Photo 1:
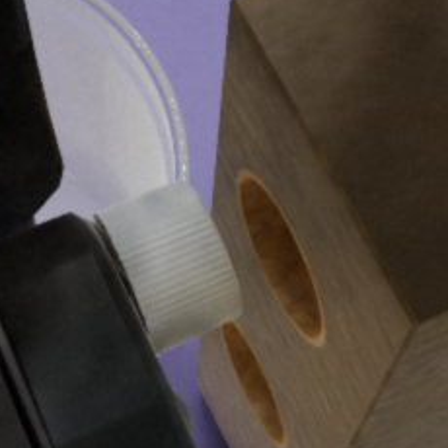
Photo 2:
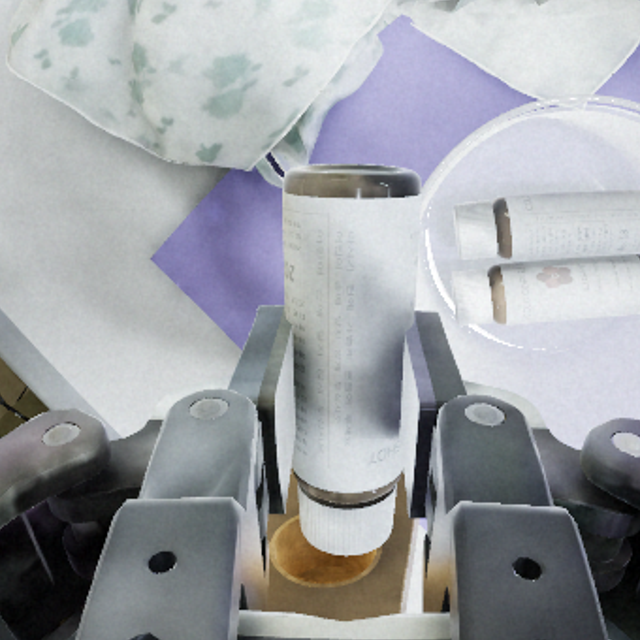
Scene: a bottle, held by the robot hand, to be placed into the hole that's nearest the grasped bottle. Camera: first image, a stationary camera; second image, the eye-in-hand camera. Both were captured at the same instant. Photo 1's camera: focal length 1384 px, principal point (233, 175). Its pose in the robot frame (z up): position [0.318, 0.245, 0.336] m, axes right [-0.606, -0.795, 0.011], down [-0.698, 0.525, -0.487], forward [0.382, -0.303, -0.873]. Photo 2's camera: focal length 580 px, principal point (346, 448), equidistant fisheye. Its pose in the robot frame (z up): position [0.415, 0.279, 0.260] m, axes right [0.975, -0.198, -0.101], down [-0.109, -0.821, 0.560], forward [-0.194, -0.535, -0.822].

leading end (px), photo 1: (213, 246)
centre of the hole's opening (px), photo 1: (279, 257)
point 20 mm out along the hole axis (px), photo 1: (150, 315)
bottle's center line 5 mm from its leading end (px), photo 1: (180, 260)
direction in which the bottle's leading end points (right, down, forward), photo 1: [0.90, -0.38, 0.19]
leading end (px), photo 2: (346, 526)
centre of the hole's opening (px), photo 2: (325, 546)
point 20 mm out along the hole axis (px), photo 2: (322, 480)
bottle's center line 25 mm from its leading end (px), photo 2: (347, 433)
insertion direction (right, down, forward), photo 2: [0.01, 0.83, 0.56]
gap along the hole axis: 7.8 mm
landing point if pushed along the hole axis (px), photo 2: (346, 550)
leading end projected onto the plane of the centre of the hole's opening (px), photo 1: (262, 224)
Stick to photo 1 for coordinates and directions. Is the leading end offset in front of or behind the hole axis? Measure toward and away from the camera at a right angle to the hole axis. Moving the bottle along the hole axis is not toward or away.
behind
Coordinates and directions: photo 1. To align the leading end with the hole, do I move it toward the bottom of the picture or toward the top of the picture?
down
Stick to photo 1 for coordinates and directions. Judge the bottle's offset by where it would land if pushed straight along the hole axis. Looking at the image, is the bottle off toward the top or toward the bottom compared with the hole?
It's off toward the top of the image.
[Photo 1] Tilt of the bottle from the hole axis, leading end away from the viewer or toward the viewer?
toward
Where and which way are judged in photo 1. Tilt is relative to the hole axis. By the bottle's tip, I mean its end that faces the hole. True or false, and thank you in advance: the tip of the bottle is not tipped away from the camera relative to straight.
True
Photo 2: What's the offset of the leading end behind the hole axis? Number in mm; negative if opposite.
-1.7
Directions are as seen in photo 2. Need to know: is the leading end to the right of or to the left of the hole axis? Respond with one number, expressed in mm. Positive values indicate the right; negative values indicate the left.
+5.1
